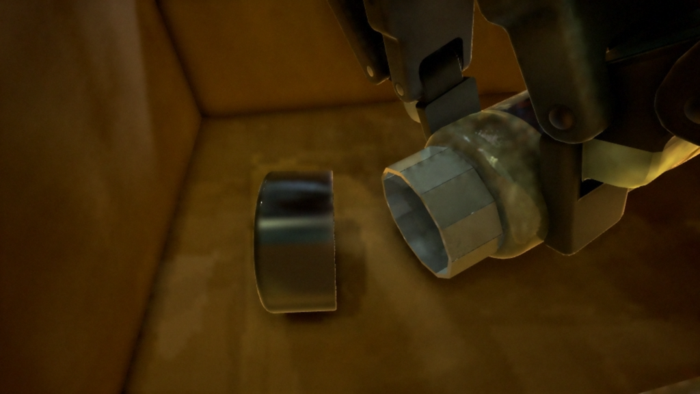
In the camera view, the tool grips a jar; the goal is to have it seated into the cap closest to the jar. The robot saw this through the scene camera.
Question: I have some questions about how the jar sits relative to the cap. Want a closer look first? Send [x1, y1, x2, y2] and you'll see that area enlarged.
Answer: [300, 30, 640, 370]
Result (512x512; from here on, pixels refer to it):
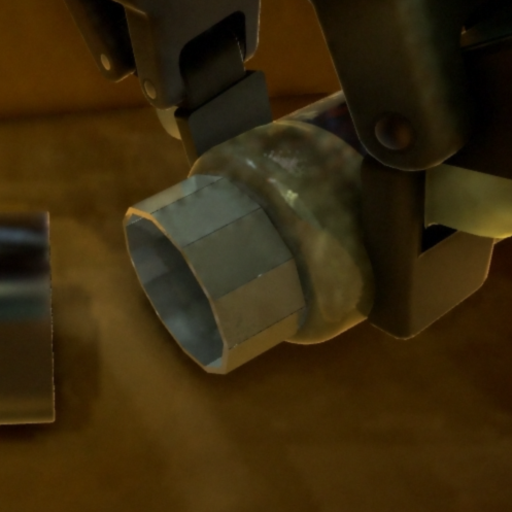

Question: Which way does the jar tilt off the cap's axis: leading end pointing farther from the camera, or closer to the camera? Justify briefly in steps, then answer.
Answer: If it were straight, the jar would be seen about 105° from end-on
It's seen about 107° from end-on
Its back end leans 107 - 105 = 2° farther from the camera, so its leading end points closer to the camera
=> closer

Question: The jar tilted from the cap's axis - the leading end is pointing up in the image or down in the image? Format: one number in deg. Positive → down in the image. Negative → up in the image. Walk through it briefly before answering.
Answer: Leading end at [168, 290]
30 mm back along its center line: [287, 228]
If it were straight, that would be at [309, 286]
The difference has a component of 59.1 px up in the image
At about 4.67 px/mm, that's 59.1 / 4.67 = 12.7 mm
Its back end leans asin(12.7 / 30) = 25° that way, so its leading end points down in the image
=> 25

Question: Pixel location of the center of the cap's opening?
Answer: [51, 312]

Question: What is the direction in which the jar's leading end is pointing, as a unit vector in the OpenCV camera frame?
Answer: [-0.89, 0.44, -0.14]

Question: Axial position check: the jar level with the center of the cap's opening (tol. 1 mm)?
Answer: no

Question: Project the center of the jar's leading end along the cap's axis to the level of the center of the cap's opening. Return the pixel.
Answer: [51, 294]
